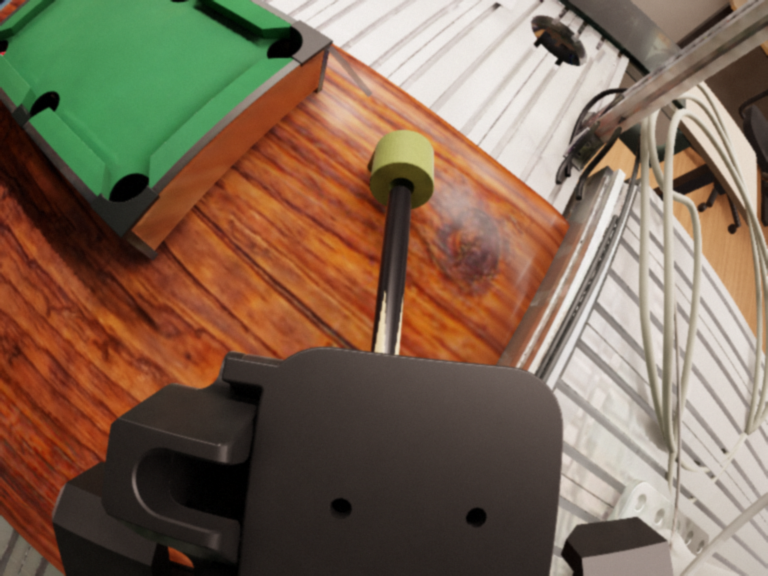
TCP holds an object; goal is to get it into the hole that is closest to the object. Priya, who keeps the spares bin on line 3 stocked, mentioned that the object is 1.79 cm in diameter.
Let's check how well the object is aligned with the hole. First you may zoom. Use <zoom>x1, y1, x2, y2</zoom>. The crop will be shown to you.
<zoom>320, 150, 440, 270</zoom>
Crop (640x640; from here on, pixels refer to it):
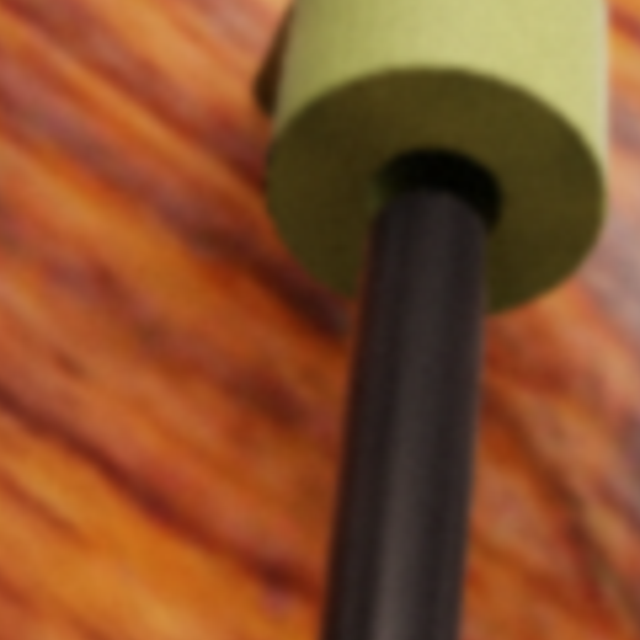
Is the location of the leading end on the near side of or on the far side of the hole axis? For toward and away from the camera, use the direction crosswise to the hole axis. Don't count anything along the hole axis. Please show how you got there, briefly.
Leading end at [428, 225], hole at [435, 200]
Gap along the axis ≈ 8.9 mm
Pushed straight in, it lands at [431, 185]
Its miss has a component of 15.1 px to the near side
Scale that way ≈ 5.22 px/mm
Offset = 15.1 / 5.22 = 2.9 mm
So: near side
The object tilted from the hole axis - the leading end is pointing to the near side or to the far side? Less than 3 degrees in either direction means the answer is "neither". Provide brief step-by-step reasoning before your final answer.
If it were straight, the object would be seen about 42° from end-on
It's seen about 41° from end-on
Its back end leans 42 - 41 = 1° to the near side, so its leading end points to the far side
So: neither
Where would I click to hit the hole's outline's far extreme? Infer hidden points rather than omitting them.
[430, 250]
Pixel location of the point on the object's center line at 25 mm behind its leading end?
[416, 348]
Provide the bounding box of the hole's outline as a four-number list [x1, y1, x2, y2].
[366, 148, 503, 250]
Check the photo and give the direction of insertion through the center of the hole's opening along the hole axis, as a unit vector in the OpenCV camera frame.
[0.09, -0.82, 0.56]
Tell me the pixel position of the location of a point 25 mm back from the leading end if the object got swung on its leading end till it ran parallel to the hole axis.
[417, 350]
